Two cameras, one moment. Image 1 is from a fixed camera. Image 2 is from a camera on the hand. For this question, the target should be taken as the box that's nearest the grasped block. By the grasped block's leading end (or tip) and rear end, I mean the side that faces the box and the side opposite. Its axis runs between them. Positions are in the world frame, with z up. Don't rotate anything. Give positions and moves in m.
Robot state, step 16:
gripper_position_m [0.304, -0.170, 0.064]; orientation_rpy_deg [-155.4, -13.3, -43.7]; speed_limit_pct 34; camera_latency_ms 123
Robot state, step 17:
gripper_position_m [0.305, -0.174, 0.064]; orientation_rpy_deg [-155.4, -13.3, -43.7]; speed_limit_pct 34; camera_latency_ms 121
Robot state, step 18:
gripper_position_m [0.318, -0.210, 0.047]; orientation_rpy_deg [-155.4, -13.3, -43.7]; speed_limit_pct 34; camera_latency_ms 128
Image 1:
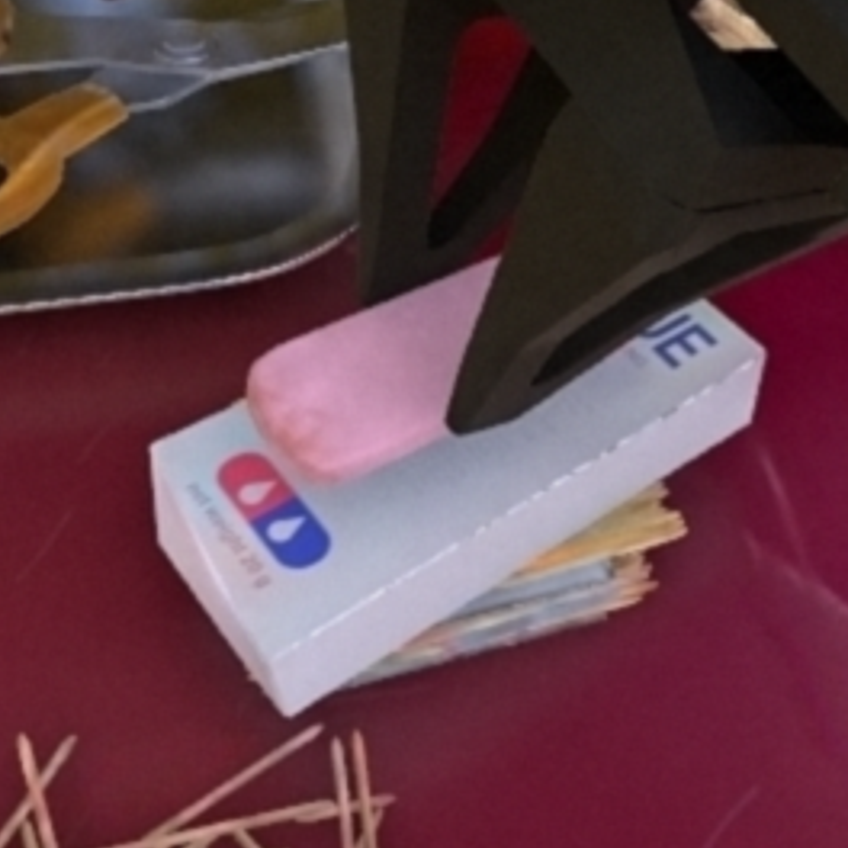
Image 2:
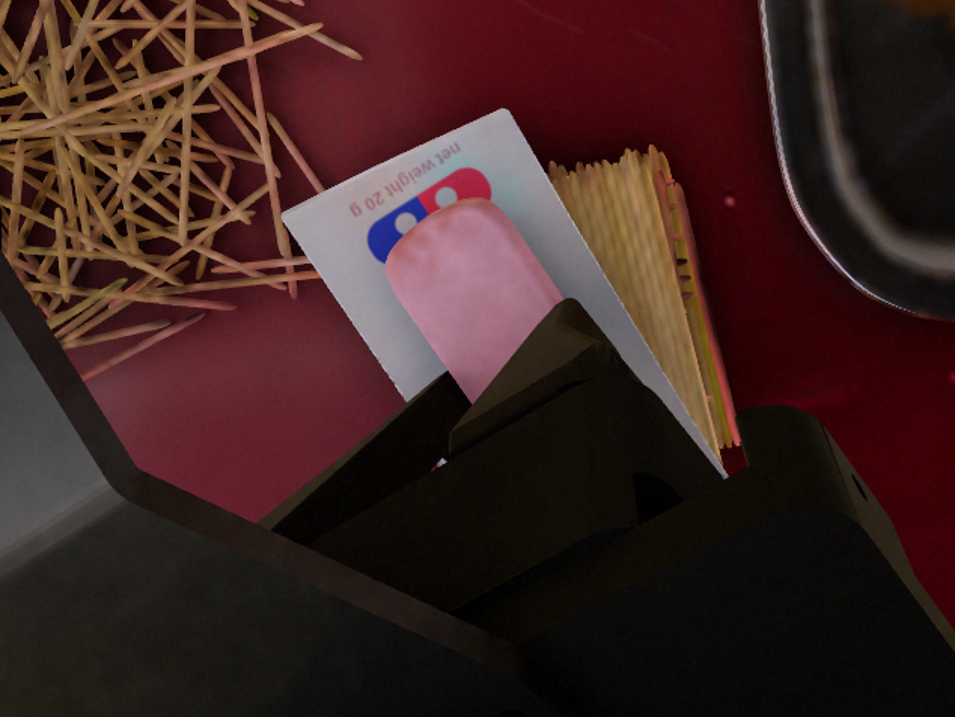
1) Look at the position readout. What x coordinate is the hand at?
0.318 m
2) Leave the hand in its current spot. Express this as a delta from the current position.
[0.000, 0.000, 0.000]
